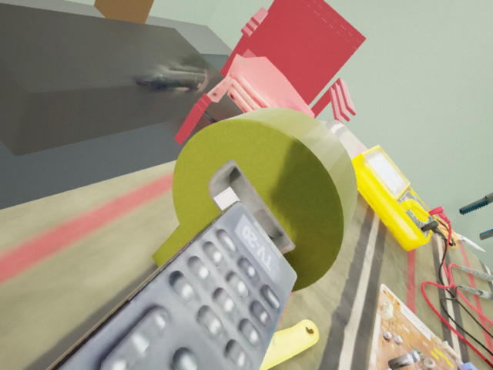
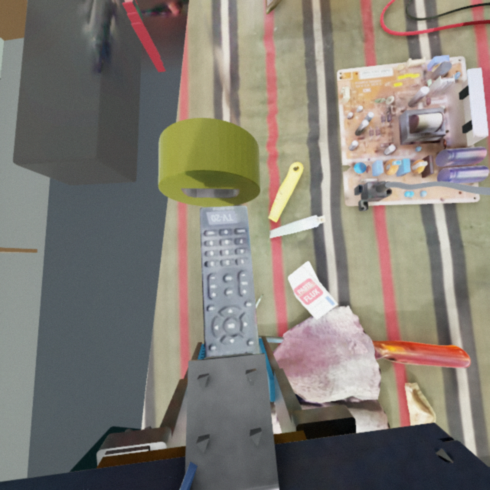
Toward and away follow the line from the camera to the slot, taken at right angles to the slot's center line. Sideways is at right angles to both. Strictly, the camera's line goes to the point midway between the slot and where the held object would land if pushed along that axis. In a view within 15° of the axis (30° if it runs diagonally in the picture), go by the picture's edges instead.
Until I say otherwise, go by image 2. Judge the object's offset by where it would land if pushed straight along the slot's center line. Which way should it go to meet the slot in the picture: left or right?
Left

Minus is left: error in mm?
11.4 mm

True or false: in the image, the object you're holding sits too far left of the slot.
False

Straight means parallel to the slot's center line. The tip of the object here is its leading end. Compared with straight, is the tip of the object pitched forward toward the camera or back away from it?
The tip is pitched back away from the camera.

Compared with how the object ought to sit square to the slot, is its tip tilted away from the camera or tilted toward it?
Away from the camera

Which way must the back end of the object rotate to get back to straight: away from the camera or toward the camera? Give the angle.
Away from the camera, 3°

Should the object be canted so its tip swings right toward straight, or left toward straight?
Right

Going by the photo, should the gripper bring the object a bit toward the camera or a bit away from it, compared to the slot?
A bit away from the camera, 7.3 mm.

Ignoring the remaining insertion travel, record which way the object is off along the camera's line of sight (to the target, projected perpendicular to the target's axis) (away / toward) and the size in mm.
Toward, 7.3 mm

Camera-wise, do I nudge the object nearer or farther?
farther
